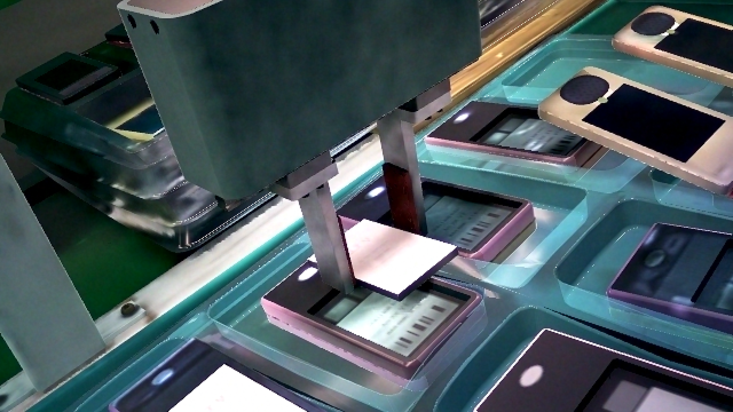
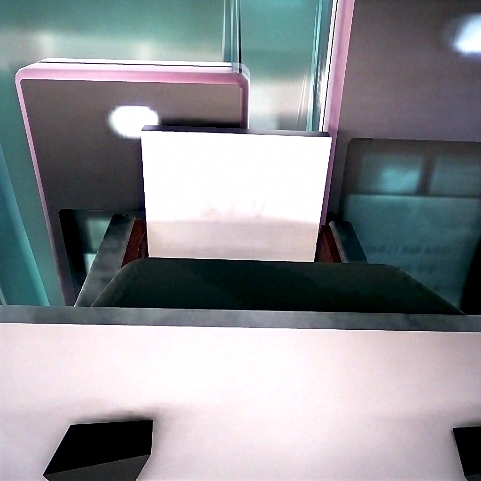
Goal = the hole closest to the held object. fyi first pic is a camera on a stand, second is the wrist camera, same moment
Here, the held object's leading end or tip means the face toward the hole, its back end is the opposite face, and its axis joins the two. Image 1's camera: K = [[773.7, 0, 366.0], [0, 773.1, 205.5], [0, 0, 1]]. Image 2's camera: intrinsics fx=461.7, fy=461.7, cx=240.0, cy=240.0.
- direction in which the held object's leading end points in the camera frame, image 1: [0.26, 0.85, 0.45]

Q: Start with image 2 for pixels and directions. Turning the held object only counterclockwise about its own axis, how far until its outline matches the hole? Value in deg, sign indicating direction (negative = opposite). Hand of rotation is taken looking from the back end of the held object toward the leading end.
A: +1

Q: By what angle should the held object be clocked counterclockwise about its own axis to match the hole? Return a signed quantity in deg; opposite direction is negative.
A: +1

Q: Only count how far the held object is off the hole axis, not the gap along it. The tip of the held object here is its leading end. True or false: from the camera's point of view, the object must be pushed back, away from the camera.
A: True

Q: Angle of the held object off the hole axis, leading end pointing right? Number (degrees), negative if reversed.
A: -3

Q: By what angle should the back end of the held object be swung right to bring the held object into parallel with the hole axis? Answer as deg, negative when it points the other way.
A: -3

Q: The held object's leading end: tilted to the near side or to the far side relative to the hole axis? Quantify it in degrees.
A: 1° to the far side
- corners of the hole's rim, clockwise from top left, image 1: [304, 312], [366, 259], [473, 296], [409, 359]

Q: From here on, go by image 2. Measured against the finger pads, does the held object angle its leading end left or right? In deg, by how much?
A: Unclear from this view: somewhere between 13° left and 17° right. I'd look again from closer, or from another side.
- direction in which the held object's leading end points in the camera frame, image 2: [-0.02, -0.49, 0.87]
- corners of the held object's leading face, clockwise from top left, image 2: [143, 124], [328, 131], [297, 353], [156, 350]
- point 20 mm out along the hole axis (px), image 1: [373, 270]
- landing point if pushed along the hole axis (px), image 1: [383, 264]

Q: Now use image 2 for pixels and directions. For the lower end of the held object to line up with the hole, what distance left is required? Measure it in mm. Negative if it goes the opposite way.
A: +17.6

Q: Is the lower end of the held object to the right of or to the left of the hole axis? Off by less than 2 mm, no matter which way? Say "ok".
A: right
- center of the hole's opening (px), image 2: [152, 316]
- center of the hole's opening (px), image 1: [385, 304]
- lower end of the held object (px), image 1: [381, 260]
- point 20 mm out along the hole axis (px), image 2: [137, 367]
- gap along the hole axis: 2.2 mm
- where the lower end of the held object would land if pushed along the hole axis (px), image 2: [231, 250]
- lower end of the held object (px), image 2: [231, 255]
